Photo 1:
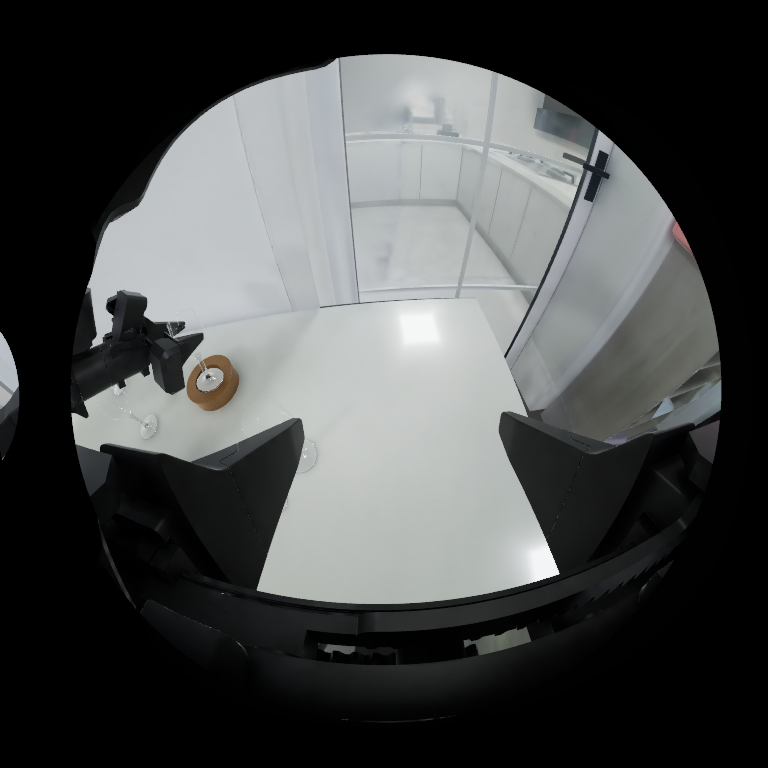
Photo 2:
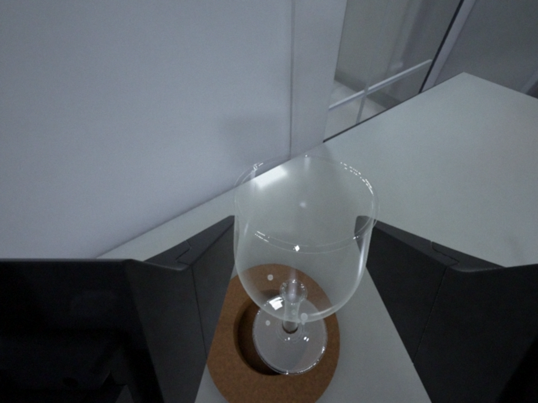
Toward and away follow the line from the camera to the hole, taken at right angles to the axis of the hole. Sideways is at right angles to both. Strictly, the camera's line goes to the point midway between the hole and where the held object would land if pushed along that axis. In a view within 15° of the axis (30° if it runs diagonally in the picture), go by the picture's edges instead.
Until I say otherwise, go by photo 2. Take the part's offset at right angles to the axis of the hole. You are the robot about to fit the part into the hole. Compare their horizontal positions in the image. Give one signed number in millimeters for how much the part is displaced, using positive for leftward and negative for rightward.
-14.5 mm

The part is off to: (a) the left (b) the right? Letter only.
b

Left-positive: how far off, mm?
-14.5 mm

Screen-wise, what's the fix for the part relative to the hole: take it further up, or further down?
Take it further up on the screen.

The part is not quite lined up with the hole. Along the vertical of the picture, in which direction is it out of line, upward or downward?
Downward

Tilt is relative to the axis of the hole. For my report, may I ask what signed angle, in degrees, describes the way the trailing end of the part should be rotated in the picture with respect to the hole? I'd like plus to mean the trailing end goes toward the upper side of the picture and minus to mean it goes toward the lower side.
-11°

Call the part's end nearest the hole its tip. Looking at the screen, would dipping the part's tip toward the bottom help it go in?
No

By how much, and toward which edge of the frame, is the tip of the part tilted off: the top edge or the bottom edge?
11° toward the bottom edge

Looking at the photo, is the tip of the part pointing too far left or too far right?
It's pointing too far left.

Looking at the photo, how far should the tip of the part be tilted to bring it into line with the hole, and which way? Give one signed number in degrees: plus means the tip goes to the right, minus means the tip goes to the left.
2°
